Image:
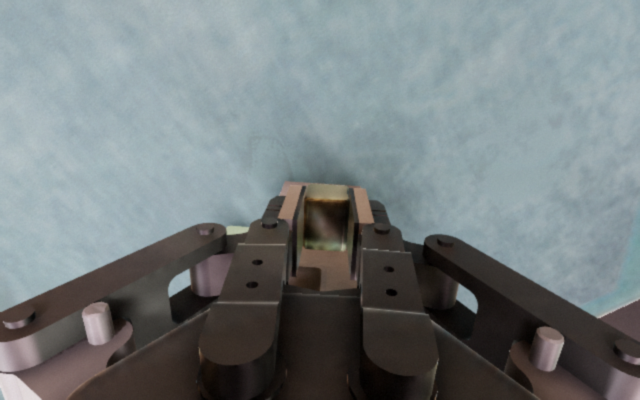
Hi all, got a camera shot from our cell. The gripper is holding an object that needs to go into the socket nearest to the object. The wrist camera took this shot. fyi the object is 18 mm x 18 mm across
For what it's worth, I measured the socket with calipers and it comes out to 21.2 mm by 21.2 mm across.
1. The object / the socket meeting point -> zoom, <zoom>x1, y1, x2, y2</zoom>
<zoom>230, 150, 430, 350</zoom>
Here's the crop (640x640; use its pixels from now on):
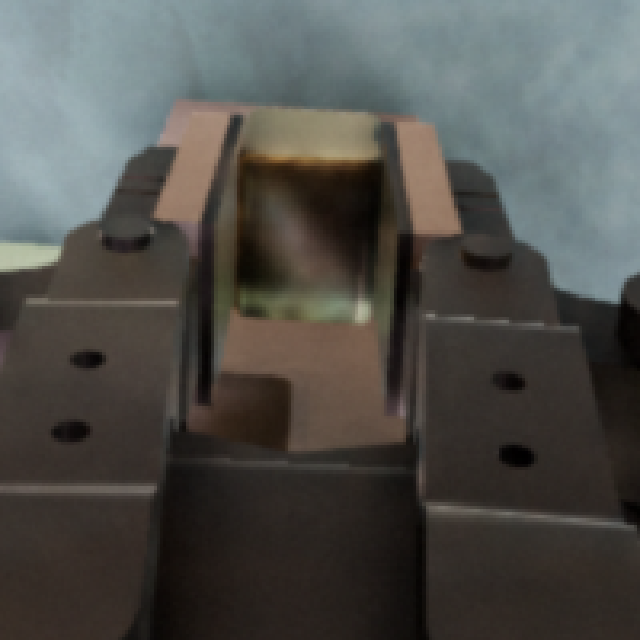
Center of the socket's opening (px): (217, 410)
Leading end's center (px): (304, 290)
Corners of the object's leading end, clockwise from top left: (243, 256), (370, 264), (371, 328), (231, 319)
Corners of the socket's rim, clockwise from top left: (154, 367), (293, 377), (288, 459), (133, 448)
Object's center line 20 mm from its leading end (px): (311, 153)
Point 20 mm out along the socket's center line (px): (223, 287)
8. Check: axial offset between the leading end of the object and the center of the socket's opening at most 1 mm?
No
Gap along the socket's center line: 23 mm
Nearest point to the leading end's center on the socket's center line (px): (223, 271)
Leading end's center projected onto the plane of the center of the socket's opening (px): (294, 432)
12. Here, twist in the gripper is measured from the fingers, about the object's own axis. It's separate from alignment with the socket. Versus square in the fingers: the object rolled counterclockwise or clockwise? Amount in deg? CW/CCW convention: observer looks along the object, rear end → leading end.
Clockwise, 0.7 deg
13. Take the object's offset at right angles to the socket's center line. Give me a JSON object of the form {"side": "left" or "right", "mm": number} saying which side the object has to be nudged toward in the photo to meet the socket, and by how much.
{"side": "left", "mm": 11}
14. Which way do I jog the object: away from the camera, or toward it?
away
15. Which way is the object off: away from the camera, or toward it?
toward
